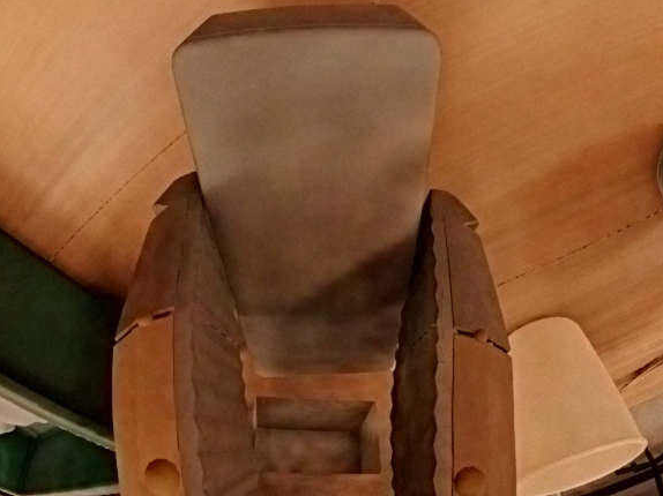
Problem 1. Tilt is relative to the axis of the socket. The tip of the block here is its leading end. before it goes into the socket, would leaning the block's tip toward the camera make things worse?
no
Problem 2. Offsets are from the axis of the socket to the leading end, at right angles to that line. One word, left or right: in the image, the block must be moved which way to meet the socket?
right
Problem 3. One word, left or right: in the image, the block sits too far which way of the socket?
left
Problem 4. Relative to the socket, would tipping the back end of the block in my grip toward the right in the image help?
Yes
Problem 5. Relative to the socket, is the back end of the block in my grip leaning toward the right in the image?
No
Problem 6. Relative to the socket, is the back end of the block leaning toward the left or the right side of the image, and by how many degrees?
Toward the left side, 8 degrees
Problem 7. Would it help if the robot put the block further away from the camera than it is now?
No
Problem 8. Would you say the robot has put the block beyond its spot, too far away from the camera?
Yes
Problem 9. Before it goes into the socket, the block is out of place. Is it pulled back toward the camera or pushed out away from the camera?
Pushed out
